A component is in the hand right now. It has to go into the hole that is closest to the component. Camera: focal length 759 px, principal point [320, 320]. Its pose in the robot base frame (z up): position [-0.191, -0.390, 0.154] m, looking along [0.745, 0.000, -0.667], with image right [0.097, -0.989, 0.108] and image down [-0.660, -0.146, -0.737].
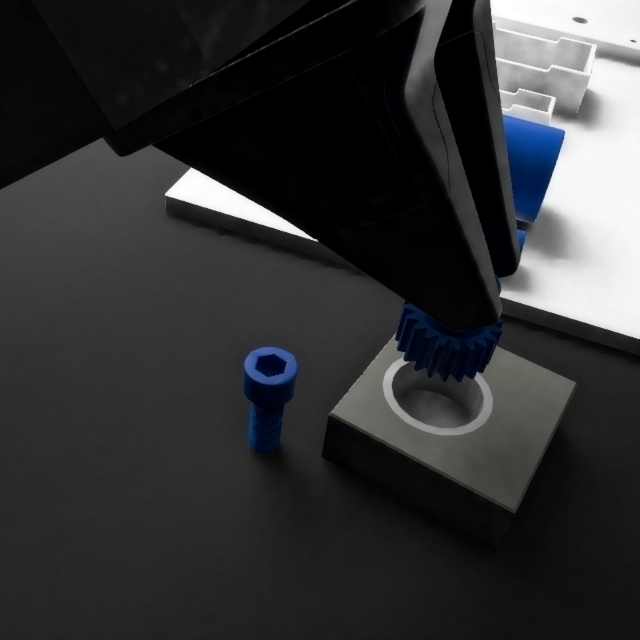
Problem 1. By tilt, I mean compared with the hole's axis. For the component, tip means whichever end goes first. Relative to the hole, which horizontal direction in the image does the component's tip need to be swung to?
Right
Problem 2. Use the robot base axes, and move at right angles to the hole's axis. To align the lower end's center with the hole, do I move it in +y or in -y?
-y
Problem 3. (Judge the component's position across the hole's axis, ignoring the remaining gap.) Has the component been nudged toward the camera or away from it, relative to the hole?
Toward it
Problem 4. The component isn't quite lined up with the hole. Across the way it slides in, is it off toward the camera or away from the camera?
toward
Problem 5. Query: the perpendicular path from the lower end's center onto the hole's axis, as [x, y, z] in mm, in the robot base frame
[4.2, -3.2, 0.0]
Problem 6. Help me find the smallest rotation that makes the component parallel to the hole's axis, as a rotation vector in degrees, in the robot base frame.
[-2, 1, 0]
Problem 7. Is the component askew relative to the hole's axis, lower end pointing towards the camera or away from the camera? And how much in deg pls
away, 1°
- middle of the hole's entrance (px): [437, 391]
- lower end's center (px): [442, 346]
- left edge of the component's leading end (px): [396, 330]
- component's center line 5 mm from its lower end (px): [447, 330]
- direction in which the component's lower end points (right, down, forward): [-0.14, 0.72, 0.68]
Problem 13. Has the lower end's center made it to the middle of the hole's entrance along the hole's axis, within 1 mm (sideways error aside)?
no
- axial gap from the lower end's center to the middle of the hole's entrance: 19 mm
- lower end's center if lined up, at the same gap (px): [455, 335]
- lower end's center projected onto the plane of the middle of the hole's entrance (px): [425, 402]
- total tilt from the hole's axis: 2°
